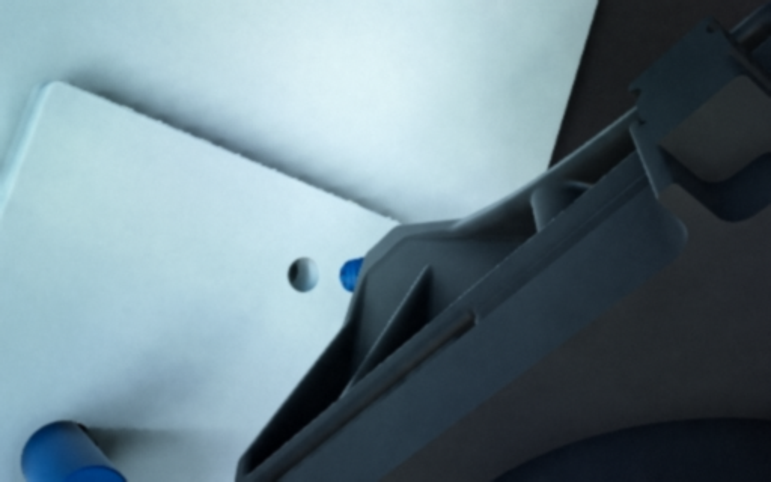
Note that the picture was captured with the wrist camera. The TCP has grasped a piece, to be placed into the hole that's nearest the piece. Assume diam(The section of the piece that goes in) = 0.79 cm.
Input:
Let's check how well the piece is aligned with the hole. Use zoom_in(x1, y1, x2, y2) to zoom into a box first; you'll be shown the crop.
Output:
zoom_in(260, 190, 420, 350)
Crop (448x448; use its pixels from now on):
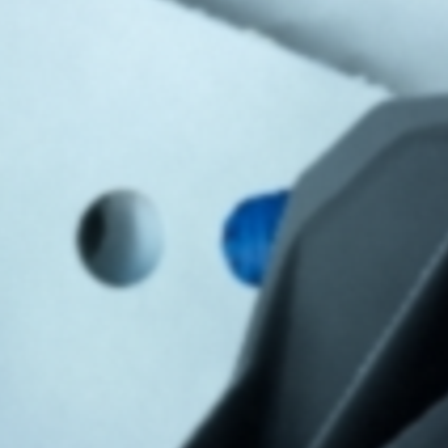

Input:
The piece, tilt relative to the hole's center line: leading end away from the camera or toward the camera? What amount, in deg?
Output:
Unclear from this view: probably between 8° toward and 19° away. A closer look or another angle would help.

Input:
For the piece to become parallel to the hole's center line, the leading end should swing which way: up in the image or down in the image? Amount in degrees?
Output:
Can't tell exactly from this view: probably between 34° up and 6° up. I'd look again from closer, or from another side.

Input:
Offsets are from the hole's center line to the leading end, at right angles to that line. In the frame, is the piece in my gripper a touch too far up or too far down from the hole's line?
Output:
up

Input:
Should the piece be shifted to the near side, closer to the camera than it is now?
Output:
Yes

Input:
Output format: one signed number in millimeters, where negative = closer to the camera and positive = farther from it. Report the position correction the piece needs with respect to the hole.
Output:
-3
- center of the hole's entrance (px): [123, 238]
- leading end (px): [258, 242]
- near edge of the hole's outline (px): [79, 230]
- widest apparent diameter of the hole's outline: 96 px
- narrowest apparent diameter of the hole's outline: 86 px
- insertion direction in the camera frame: [-0.50, -0.04, 0.86]
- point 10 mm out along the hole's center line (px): [170, 246]
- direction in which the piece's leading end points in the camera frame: [-0.58, 0.14, 0.80]

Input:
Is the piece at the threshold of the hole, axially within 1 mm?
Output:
no
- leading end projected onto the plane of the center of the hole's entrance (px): [156, 225]
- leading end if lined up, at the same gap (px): [222, 256]
